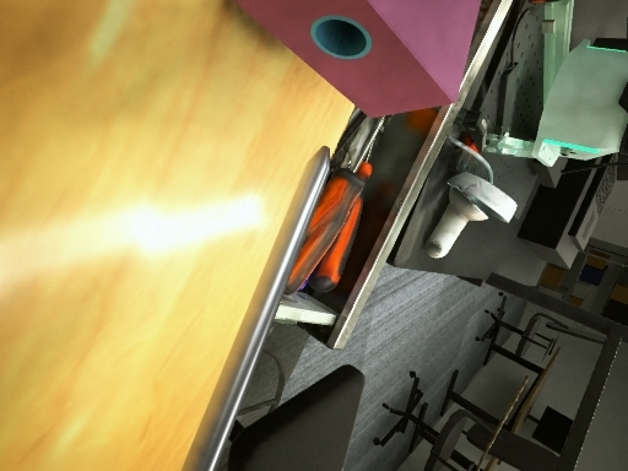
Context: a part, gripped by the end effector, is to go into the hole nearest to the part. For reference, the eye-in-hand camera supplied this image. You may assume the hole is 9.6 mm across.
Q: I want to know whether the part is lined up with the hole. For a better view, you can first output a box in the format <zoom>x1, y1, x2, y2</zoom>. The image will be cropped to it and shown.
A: <zoom>180, 0, 570, 390</zoom>
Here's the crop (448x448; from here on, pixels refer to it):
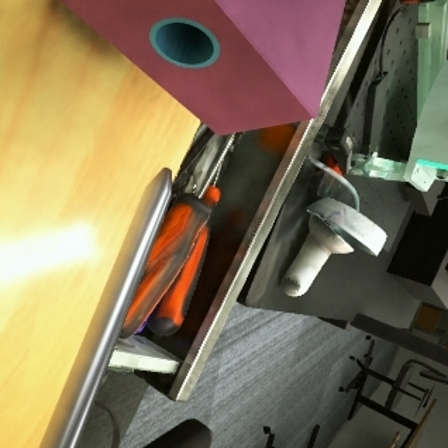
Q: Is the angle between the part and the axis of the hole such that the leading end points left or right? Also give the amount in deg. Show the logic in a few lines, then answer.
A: Leading end at [167, 170]
30 mm back along its center line: [93, 351]
If it were straight, that would be at [111, 359]
The difference has a component of 19.5 px left
At about 7.19 px/mm, that's 19.5 / 7.19 = 2.7 mm
Its tail end leans asin(2.7 / 30) = 5° that way, so its leading end points right
So: 5 degrees right
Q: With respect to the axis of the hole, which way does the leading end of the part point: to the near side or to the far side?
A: far side
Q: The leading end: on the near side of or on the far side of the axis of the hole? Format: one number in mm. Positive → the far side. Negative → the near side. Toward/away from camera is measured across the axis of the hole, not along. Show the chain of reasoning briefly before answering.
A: Leading end at [167, 170], hole at [184, 44]
Gap along the axis ≈ 20.6 mm
Pushed straight in, it lands at [201, 53]
Its miss has a component of 3.1 px to the far side
Scale that way ≈ 3.99 px/mm
Offset = 3.1 / 3.99 = 0.8 mm
So: 0.8
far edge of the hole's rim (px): [179, 62]
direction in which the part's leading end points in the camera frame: [0.34, -0.88, 0.33]
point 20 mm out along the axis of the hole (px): [149, 158]
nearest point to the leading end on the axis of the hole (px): [148, 162]
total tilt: 12 degrees
